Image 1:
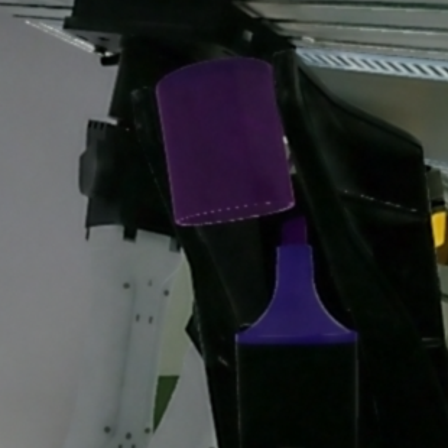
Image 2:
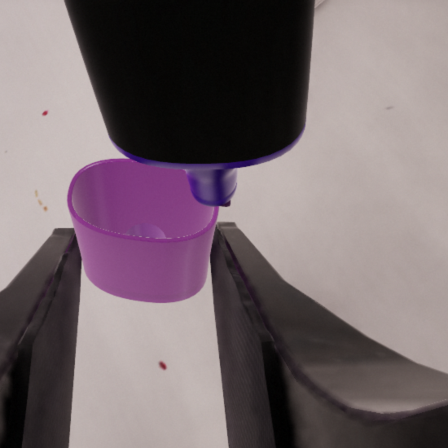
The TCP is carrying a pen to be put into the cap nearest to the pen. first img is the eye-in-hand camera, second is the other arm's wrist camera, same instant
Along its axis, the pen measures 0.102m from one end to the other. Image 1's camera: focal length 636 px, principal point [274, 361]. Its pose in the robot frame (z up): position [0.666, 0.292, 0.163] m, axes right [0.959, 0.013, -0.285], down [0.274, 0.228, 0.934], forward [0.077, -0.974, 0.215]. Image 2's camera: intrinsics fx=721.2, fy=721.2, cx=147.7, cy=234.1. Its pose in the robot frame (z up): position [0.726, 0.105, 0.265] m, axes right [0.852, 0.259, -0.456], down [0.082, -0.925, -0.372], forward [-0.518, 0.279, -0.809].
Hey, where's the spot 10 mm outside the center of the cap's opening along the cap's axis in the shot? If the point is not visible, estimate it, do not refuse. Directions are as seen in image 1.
[241, 258]
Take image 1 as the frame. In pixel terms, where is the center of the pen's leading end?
[294, 216]
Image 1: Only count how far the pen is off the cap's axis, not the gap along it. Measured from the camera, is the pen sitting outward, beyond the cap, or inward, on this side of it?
Inward
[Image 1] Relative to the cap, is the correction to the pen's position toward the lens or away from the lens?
Away from the lens
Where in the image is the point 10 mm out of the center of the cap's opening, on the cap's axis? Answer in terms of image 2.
[141, 168]
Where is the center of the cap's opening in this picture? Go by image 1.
[235, 214]
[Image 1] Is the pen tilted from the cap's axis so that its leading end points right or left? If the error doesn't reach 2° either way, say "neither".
Right
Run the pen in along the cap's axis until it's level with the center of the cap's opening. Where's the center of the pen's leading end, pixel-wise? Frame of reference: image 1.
[292, 204]
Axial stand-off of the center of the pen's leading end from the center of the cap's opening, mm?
2.5 mm
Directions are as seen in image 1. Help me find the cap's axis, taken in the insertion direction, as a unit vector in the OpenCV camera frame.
[-0.15, -0.99, -0.07]
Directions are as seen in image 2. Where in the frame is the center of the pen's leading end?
[216, 204]
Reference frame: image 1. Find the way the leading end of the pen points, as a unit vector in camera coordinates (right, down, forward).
[-0.02, -0.99, -0.12]
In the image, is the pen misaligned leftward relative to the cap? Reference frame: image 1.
No
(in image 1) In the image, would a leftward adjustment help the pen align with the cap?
Yes
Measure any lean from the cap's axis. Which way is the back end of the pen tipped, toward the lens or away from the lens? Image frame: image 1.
Away from the lens
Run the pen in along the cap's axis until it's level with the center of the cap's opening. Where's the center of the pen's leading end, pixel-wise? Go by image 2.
[215, 211]
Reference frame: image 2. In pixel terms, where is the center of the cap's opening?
[143, 198]
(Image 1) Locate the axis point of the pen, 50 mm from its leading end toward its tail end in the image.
[298, 436]
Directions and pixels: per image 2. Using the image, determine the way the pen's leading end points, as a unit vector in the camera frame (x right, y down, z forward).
[0.15, 0.43, 0.89]
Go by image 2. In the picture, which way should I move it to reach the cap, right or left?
left
